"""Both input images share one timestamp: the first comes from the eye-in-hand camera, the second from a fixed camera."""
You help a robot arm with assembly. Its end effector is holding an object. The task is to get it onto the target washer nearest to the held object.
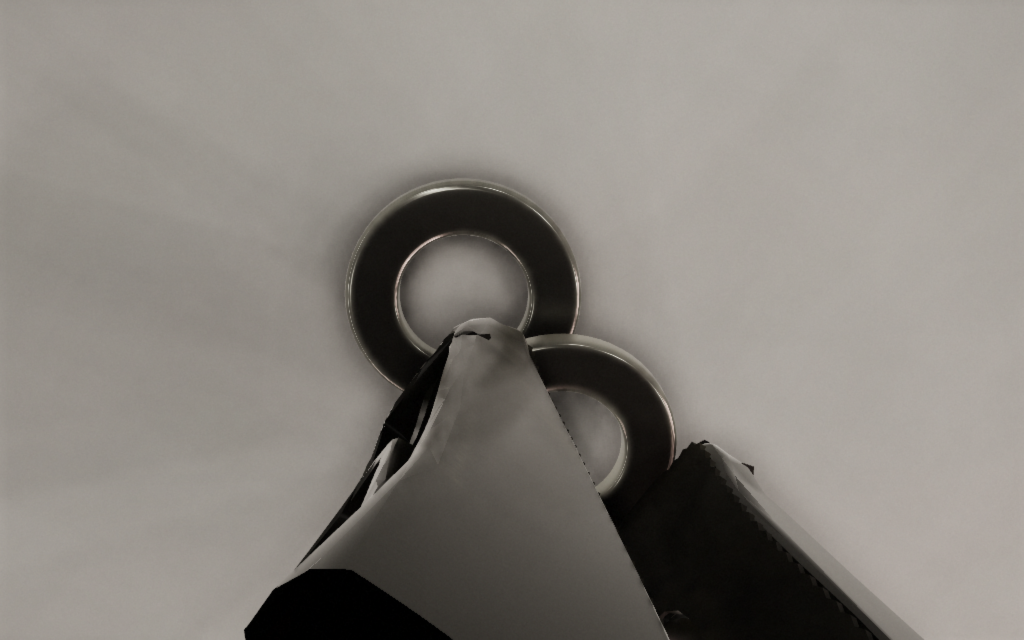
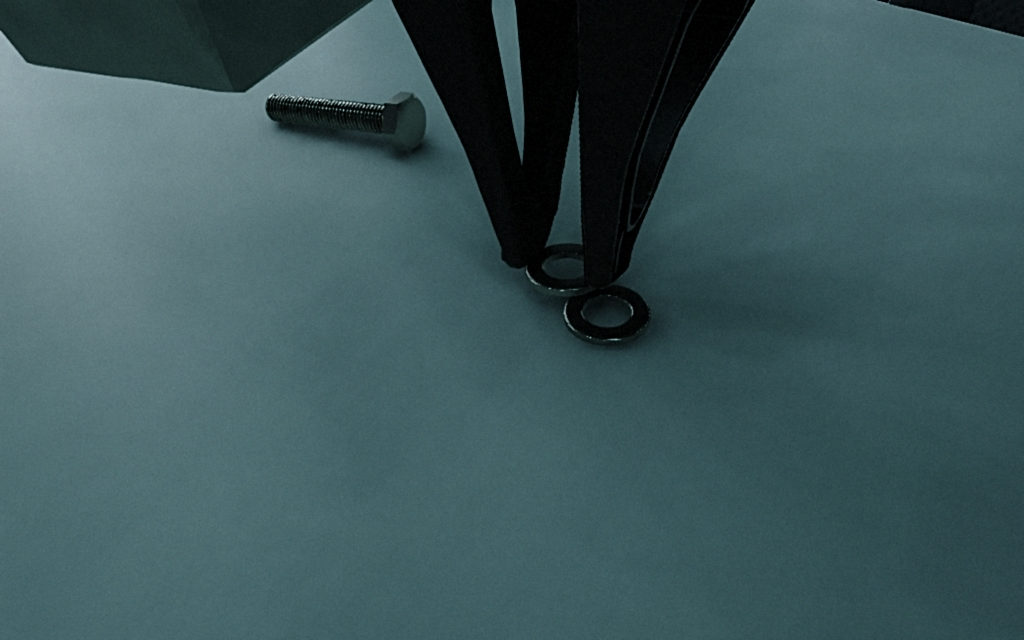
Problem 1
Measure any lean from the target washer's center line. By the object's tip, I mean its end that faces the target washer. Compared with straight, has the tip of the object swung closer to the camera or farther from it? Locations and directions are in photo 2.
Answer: closer

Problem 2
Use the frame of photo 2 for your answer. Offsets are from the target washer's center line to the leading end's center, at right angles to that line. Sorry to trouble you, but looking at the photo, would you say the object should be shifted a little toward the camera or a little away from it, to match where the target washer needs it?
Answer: toward

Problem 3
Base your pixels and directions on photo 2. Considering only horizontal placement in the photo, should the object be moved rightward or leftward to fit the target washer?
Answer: It should be moved rightward.

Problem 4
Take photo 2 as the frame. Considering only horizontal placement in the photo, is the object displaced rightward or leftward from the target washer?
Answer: It's displaced leftward.
